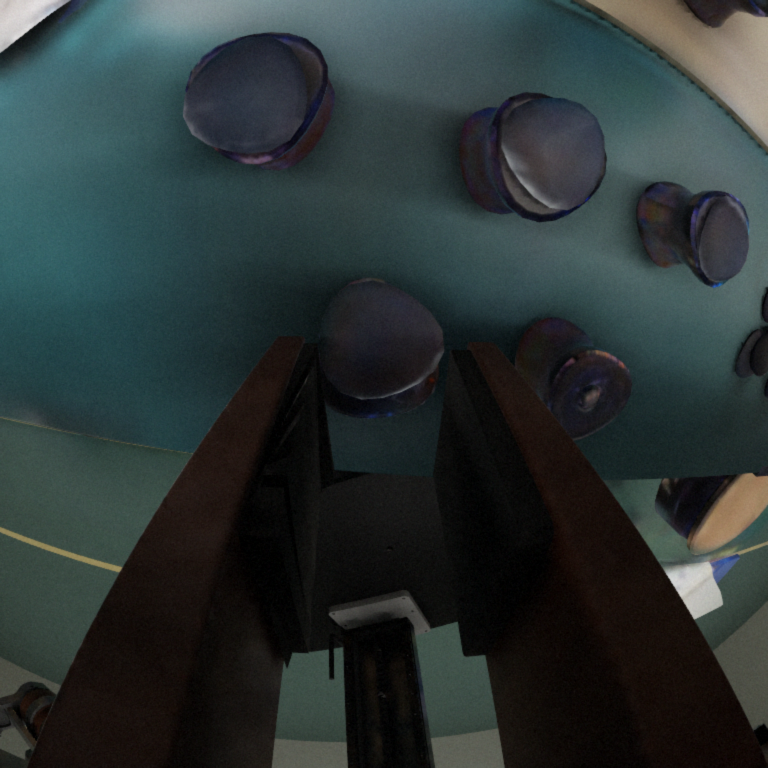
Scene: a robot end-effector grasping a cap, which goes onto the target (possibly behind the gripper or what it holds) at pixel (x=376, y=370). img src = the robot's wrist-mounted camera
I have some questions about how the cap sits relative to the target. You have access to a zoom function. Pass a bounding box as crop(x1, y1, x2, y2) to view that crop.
crop(190, 160, 540, 510)
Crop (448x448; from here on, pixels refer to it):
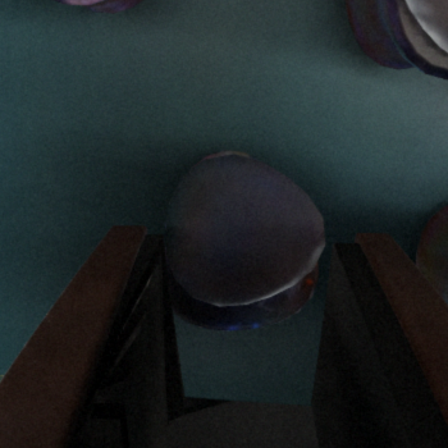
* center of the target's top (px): (238, 269)
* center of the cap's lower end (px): (241, 233)
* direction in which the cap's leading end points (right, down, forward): [-0.03, -0.46, 0.89]
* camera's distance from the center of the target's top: 7.2 cm
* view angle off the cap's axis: 21 degrees
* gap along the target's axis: 6 mm
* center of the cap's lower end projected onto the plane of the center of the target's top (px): (238, 217)

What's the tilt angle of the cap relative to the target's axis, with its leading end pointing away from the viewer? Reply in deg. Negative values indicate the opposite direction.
2

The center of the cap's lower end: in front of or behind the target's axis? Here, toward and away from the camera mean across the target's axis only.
in front

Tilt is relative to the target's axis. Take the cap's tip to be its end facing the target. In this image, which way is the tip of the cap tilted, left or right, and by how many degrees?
Right, 3 degrees

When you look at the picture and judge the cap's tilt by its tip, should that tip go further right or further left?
The tip should go further left.
